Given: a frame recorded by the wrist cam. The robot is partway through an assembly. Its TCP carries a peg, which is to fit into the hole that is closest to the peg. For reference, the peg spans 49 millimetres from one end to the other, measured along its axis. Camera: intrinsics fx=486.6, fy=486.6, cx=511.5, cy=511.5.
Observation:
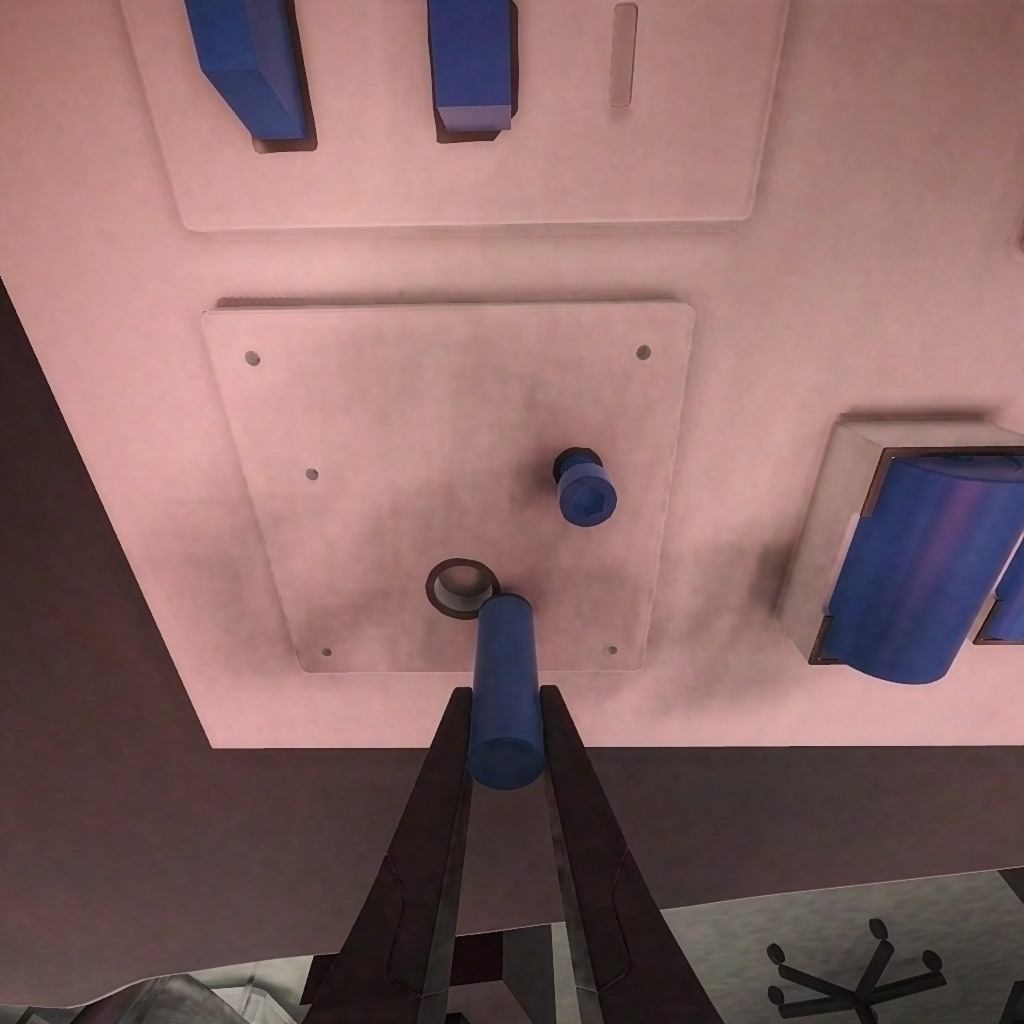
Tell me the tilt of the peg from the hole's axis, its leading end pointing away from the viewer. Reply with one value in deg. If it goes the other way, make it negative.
1
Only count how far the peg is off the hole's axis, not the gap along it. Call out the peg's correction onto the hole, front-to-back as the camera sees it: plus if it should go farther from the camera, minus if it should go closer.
-5.4 mm
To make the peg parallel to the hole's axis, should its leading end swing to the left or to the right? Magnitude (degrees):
1 degree right
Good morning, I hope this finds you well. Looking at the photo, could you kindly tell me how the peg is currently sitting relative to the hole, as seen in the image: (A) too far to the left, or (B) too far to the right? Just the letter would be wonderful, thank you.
B
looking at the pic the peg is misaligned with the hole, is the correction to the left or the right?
to the left
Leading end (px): [506, 613]
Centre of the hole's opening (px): [463, 590]
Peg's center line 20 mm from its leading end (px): [505, 662]
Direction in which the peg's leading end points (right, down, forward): [-0.01, -0.44, 0.90]
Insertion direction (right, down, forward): [0.01, -0.46, 0.89]
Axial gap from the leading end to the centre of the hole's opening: 2.5 mm
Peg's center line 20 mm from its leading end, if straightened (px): [504, 663]
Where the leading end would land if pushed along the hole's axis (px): [506, 608]
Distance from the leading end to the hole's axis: 14.2 mm
